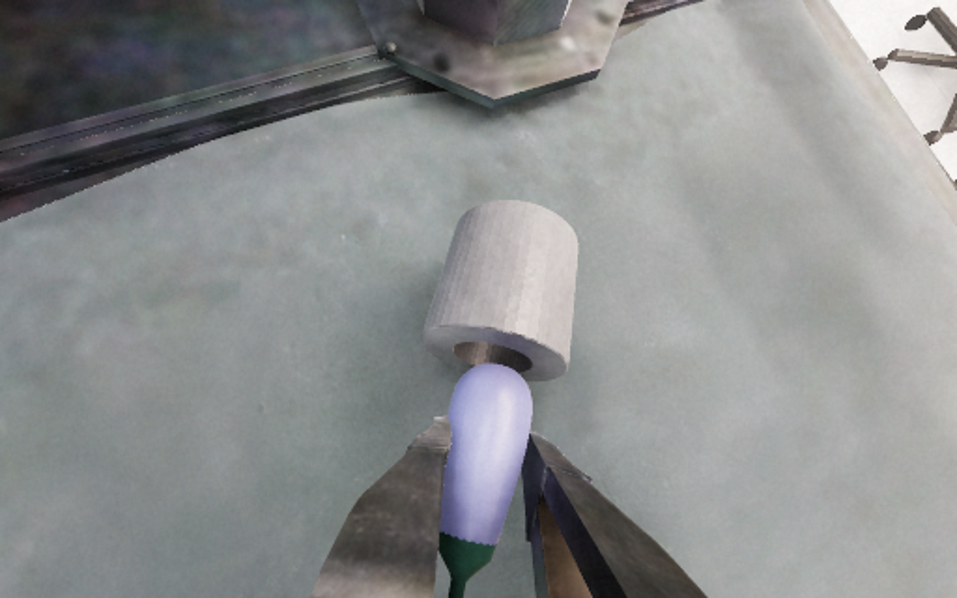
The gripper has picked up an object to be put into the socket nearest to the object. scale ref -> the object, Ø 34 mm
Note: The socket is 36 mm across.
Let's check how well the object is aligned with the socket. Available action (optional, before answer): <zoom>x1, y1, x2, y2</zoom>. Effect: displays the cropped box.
<zoom>280, 198, 680, 598</zoom>
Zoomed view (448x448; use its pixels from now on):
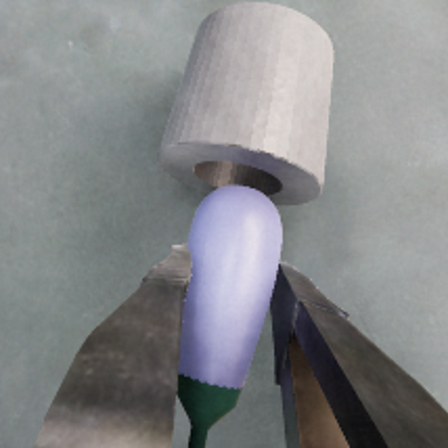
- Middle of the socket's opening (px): (237, 179)
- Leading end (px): (244, 188)
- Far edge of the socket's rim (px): (235, 192)
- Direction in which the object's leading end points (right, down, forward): [0.20, -0.86, 0.47]
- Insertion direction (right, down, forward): [0.21, -0.86, 0.47]
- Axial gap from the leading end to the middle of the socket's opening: 2.3 mm
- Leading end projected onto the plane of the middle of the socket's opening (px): (245, 183)

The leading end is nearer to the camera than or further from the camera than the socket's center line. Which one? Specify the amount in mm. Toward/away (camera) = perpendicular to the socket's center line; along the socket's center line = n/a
Can't tell exactly from this view: somewhere between 6.0 mm nearer and 5.0 mm further. A closer look or another angle would help.

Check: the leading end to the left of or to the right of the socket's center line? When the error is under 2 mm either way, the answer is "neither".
Right
